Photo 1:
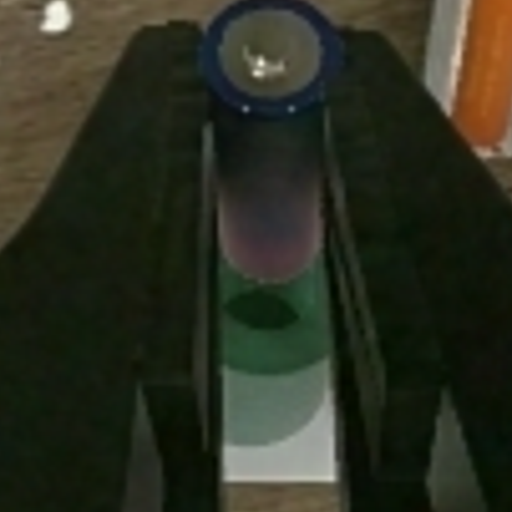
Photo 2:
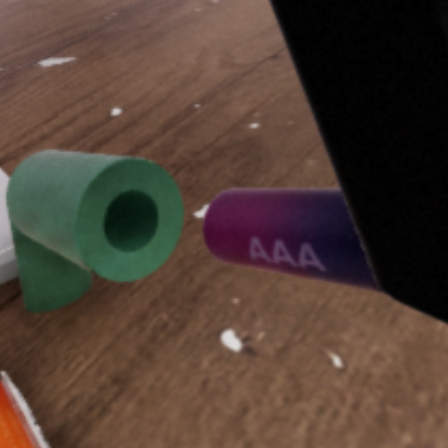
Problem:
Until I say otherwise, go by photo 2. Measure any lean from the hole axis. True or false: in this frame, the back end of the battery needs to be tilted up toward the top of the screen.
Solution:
False
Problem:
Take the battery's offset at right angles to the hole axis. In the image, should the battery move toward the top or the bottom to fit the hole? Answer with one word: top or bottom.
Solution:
bottom
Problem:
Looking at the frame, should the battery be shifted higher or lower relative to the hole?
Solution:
Lower
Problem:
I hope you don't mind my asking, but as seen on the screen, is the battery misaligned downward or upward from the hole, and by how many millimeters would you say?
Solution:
Upward, 3.4 mm
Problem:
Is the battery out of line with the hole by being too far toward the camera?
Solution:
Yes
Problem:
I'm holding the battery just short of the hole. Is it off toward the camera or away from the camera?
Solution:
It's off toward the camera.
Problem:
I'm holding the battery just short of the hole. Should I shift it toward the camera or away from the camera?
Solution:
I should shift it away from the camera.
